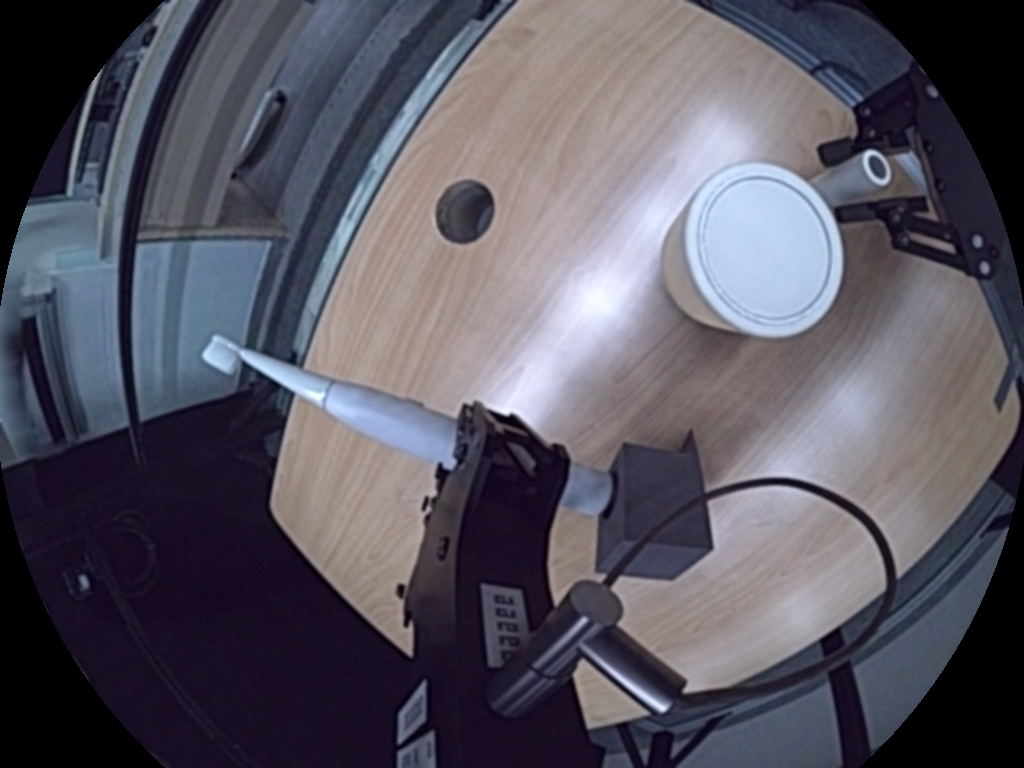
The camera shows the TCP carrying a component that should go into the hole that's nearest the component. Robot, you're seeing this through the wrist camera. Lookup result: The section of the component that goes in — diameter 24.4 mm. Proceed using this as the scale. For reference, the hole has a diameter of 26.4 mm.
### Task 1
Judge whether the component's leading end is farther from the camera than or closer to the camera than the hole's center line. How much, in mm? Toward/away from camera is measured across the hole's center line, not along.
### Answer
3.9 mm farther

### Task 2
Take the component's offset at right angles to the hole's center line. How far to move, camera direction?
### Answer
3.9 mm toward the camera.

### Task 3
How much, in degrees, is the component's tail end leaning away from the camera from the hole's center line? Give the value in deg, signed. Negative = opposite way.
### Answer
-15

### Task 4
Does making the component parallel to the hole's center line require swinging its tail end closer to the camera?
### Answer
no

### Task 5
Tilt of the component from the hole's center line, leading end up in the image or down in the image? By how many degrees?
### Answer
6° down

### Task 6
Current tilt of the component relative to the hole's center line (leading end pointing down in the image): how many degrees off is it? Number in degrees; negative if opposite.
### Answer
6

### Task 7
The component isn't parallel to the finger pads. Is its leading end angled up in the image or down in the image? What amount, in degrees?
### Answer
0°
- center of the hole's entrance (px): (610, 495)
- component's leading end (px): (600, 493)
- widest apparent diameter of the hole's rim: 51 px
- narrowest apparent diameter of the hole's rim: 13 px
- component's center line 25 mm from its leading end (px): (558, 480)
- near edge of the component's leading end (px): (611, 496)
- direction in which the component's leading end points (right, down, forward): [0.92, 0.36, 0.15]
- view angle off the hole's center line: 75°
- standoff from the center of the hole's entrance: 4.2 mm
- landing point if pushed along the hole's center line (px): (608, 495)
